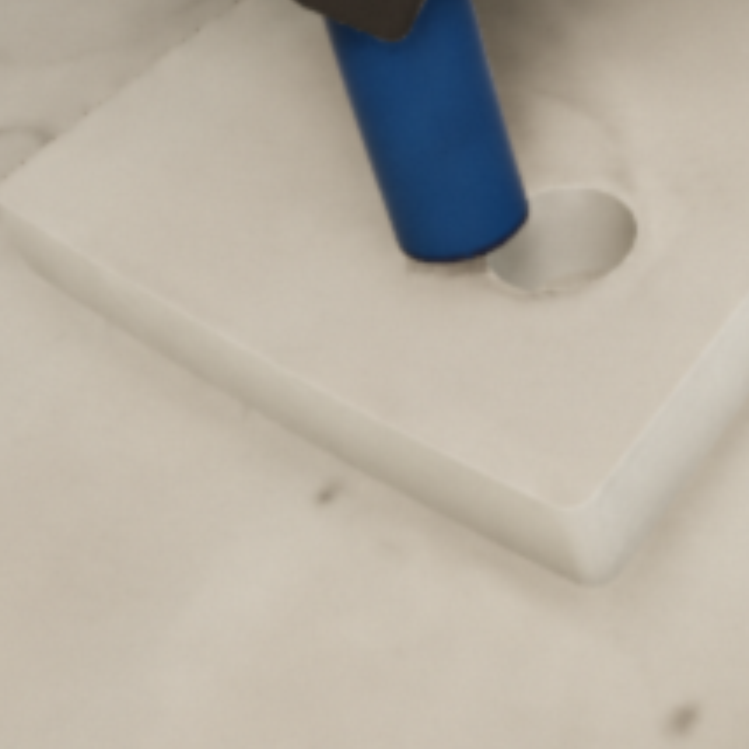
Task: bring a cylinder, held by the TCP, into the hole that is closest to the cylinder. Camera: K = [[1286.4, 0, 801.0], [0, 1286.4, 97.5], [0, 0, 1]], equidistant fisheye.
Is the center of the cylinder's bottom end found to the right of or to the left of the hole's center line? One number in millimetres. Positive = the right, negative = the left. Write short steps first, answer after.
Lower end at x=463, y=225, hole at x=560, y=236
Gap along the axis ≈ 2.5 mm
Pushed straight in, it lands at x=468, y=242
Its miss has a component of 89.7 px to the left
Scale that way ≈ 8.81 px/mm
Offset = 89.7 / 8.81 = 10.2 mm
=> -10.2
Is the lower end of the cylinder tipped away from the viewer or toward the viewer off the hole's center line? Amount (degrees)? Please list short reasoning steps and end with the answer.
If it were straight, the cylinder would be seen about 51° from end-on
It's seen about 59° from end-on
Its upper end leans 59 - 51 = 8° away from the viewer, so its lower end points toward the viewer
=> toward, 8 deg
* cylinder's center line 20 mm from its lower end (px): x=415, y=68
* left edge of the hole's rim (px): x=485, y=256
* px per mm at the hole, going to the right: 8.9
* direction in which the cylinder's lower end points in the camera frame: [0.13, 0.87, 0.48]
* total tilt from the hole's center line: 9 deg
